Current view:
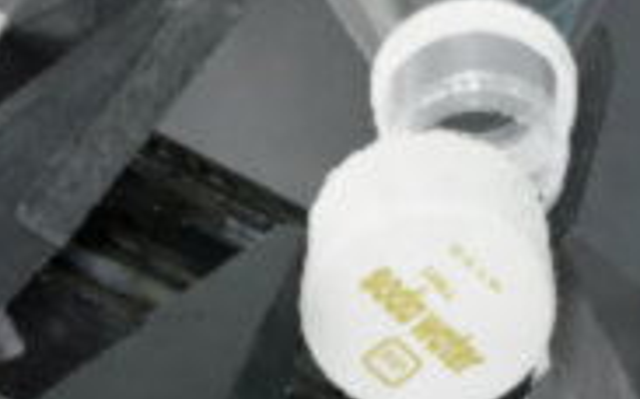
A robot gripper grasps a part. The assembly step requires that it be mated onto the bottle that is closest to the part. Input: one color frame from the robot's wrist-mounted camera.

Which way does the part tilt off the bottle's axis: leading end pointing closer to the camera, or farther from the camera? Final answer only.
farther
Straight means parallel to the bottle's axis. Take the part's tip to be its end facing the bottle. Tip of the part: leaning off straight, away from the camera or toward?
Away
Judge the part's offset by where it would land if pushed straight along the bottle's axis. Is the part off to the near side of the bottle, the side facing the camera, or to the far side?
near
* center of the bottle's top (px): (478, 174)
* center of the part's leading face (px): (428, 234)
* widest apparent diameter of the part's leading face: 239 px
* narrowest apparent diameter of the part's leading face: 207 px
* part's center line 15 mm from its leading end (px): (429, 301)
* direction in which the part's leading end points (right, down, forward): [-0.07, -0.38, 0.92]
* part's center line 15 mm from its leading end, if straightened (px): (428, 317)
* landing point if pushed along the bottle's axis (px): (429, 156)
